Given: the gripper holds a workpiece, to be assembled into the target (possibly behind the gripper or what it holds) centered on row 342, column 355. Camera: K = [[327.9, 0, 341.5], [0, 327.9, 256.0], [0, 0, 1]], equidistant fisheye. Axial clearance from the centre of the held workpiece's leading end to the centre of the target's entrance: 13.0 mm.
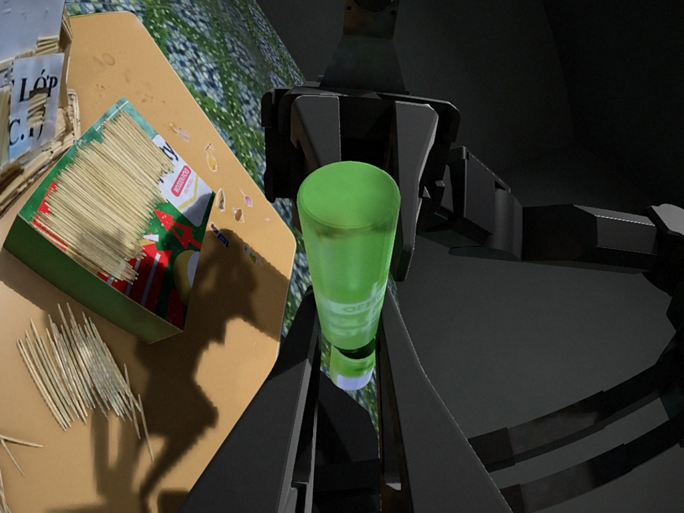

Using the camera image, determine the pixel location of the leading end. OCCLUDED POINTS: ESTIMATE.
[349, 333]
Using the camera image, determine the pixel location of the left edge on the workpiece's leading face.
[329, 330]
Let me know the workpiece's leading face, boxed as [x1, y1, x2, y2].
[329, 315, 370, 353]
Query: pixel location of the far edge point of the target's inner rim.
[358, 326]
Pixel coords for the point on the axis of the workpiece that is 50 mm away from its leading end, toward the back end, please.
[349, 251]
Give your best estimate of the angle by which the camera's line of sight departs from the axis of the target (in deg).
36°
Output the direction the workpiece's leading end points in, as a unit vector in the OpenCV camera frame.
[0.02, 0.57, 0.82]
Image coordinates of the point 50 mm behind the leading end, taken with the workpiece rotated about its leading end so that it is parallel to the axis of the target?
[366, 212]
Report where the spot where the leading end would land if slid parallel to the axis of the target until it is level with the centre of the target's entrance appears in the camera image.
[346, 353]
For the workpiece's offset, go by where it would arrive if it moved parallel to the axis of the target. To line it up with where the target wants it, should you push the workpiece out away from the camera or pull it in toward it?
Push out
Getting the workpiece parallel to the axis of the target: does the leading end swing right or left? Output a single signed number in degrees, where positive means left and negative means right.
3
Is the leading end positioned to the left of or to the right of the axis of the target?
Left
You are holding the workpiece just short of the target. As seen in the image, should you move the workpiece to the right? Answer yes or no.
Yes
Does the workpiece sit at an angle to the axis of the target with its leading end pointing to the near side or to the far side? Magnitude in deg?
Far side, 16°
